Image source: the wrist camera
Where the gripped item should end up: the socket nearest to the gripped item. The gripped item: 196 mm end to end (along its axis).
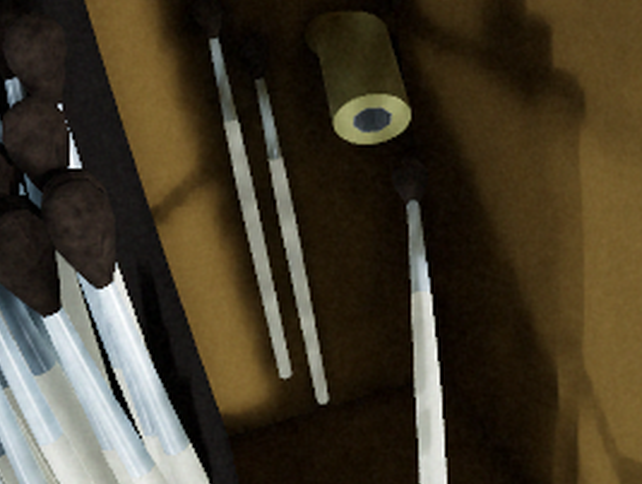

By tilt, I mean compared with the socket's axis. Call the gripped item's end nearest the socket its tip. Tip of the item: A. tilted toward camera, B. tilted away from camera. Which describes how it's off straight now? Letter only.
B

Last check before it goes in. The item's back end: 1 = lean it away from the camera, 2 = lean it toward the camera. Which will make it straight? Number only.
1

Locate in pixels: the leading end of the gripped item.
(408, 163)

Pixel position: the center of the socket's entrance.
(372, 120)

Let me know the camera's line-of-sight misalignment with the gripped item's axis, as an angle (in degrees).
44.8

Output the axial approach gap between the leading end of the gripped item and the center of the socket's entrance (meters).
0.024

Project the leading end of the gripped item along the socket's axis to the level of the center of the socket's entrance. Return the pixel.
(396, 115)
